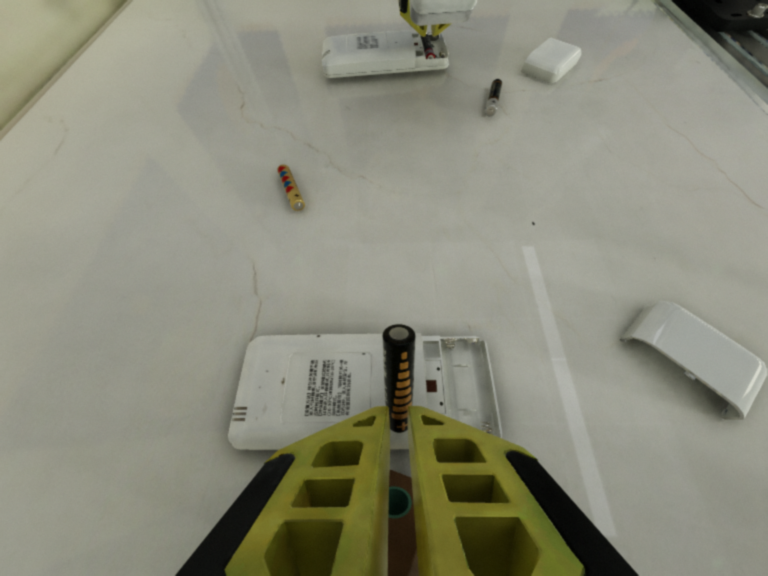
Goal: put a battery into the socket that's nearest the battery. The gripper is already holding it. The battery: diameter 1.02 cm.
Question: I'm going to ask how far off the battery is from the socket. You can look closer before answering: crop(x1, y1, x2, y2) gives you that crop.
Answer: crop(270, 260, 530, 520)
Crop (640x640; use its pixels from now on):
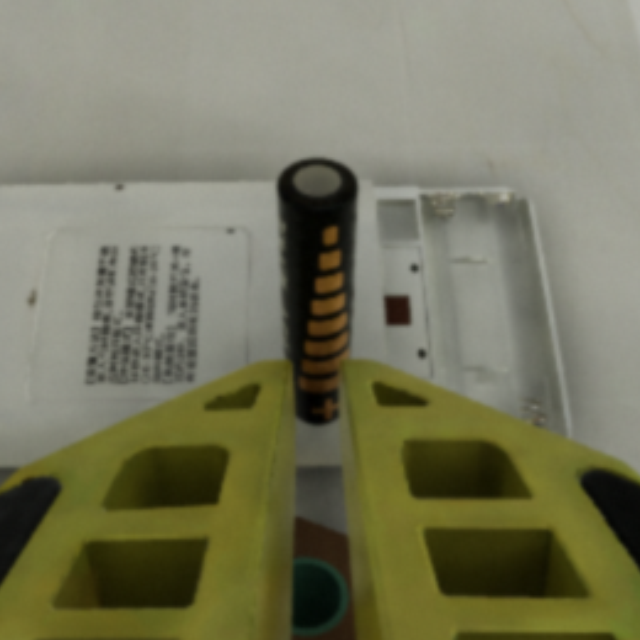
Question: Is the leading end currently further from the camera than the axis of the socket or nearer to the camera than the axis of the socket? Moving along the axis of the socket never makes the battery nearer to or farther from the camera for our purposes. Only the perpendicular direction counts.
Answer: Further
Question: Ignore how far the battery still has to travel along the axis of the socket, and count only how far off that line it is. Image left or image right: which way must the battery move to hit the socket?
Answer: Image left
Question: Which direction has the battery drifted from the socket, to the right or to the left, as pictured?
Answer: It has drifted to the right.
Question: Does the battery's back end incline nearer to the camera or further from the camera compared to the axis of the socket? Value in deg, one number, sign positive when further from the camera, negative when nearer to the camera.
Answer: -24
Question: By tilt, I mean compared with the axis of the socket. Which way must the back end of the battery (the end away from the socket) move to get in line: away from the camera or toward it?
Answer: Away from the camera
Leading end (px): (317, 400)
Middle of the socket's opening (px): (305, 594)
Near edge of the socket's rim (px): (306, 628)
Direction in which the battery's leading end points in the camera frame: [0.03, 0.87, 0.50]
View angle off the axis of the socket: 44°
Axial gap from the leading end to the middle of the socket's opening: 29.2 mm
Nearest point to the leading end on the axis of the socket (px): (302, 419)
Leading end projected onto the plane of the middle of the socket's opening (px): (320, 567)
